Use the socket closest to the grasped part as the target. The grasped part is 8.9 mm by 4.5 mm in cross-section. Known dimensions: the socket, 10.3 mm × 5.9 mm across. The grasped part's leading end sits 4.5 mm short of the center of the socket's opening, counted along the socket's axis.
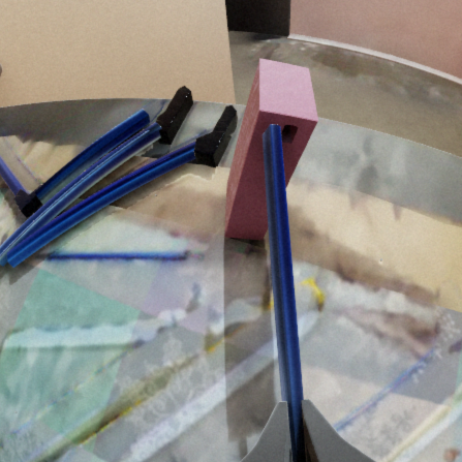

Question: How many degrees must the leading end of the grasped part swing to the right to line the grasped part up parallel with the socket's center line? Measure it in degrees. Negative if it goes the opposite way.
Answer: 1

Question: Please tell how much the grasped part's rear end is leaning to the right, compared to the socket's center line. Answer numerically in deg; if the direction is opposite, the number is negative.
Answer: 1

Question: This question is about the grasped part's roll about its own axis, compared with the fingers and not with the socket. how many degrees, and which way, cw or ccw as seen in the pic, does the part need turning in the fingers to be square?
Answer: 26° ccw

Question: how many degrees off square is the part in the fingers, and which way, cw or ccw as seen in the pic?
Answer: 26° cw

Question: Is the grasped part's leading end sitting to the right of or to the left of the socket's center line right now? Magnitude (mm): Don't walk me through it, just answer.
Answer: 6.8 mm left

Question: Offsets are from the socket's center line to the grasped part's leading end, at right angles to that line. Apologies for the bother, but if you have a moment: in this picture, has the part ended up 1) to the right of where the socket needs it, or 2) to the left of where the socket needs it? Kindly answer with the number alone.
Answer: 2

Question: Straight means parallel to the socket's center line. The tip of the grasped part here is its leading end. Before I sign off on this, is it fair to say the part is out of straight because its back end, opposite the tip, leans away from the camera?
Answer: Yes

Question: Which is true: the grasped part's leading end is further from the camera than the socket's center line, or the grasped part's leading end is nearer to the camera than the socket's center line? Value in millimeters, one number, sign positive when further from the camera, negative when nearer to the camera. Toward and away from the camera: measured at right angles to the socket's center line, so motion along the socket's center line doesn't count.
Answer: -6.7

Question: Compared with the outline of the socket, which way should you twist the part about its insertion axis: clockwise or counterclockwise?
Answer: Twist it counterclockwise.

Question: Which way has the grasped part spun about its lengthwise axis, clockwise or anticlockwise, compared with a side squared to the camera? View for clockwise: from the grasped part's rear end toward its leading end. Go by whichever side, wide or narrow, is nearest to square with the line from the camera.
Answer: clockwise
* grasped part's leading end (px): (271, 130)
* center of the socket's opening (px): (288, 134)
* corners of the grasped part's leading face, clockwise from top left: (270, 123), (281, 125), (271, 137), (261, 135)
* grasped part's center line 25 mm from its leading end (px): (275, 185)
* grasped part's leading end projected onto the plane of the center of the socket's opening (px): (271, 123)
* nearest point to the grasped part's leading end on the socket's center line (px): (289, 141)
